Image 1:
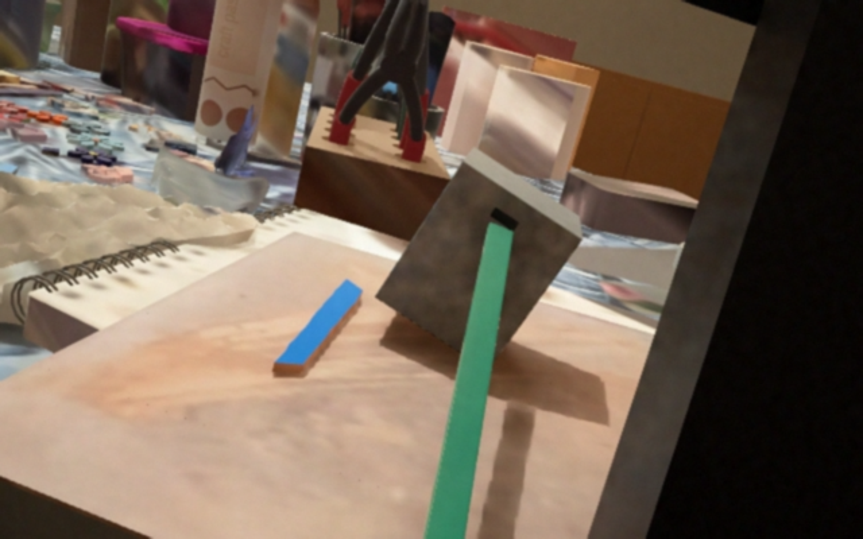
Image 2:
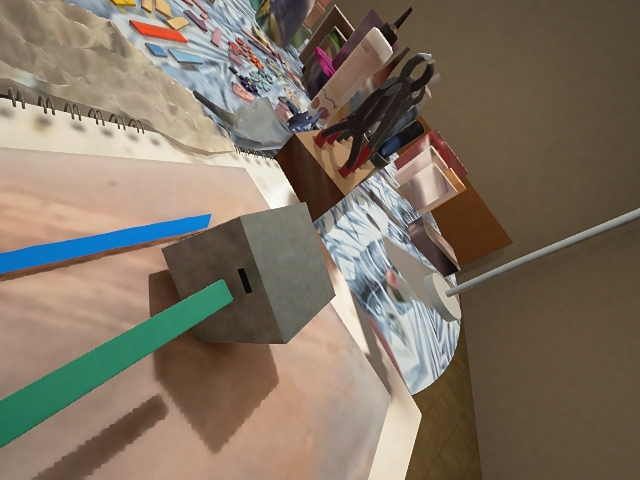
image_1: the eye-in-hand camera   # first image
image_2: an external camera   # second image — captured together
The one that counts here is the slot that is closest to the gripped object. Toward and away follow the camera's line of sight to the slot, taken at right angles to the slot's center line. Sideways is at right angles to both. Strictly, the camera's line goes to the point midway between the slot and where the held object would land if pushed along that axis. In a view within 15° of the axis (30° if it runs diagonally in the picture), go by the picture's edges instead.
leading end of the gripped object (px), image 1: (500, 229)
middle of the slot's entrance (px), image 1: (504, 219)
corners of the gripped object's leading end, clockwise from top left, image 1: (489, 221), (514, 230), (511, 237), (487, 227)
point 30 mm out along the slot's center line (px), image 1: (499, 237)
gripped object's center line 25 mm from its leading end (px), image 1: (495, 259)
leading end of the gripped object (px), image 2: (228, 289)
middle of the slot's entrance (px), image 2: (244, 281)
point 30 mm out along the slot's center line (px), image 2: (165, 321)
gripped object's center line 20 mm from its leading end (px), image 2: (172, 322)
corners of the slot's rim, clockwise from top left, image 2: (237, 269), (243, 267), (252, 293), (246, 293)
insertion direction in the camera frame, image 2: [0.50, -0.24, 0.83]
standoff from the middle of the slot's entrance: 6.4 mm
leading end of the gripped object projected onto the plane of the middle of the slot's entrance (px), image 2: (241, 282)
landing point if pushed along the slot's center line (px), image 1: (501, 225)

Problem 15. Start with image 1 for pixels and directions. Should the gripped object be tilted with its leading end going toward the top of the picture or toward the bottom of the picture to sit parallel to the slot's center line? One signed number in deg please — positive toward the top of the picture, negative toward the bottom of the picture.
-11

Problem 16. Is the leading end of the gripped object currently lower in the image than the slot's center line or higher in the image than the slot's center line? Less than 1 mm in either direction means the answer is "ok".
lower

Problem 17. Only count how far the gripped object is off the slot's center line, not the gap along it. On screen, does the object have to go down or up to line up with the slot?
Up

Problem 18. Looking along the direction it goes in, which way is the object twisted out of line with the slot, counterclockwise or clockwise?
It's twisted 11° counterclockwise out of line.

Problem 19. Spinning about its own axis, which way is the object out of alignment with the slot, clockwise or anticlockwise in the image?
It's out anticlockwise.

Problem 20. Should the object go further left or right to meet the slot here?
right

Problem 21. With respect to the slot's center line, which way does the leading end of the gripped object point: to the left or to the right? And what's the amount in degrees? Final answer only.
0 degrees
